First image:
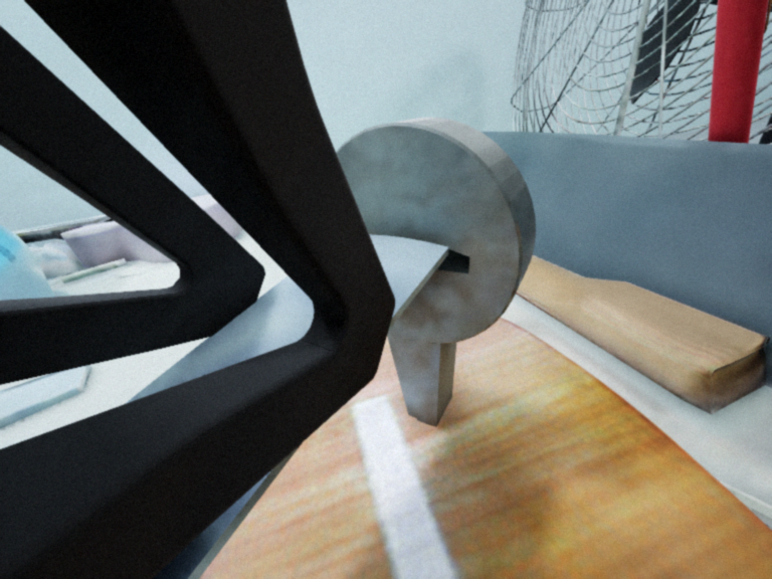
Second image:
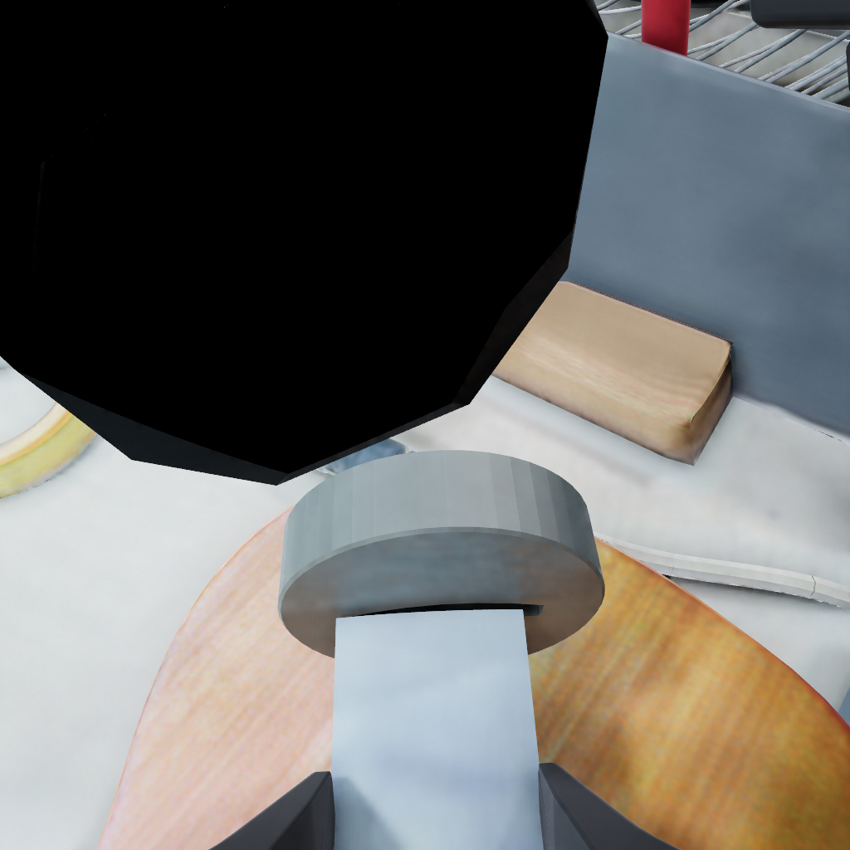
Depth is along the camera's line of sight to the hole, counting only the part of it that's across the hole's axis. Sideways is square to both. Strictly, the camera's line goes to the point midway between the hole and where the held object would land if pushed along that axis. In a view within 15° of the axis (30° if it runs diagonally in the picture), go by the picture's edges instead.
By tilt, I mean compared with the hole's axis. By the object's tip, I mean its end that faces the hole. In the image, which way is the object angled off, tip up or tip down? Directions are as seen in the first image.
Tip up
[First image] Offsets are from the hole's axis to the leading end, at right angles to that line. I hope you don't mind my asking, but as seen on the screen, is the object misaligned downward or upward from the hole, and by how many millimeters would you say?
Upward, 4.0 mm
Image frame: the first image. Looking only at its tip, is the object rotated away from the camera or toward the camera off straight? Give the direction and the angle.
Toward the camera, 6°
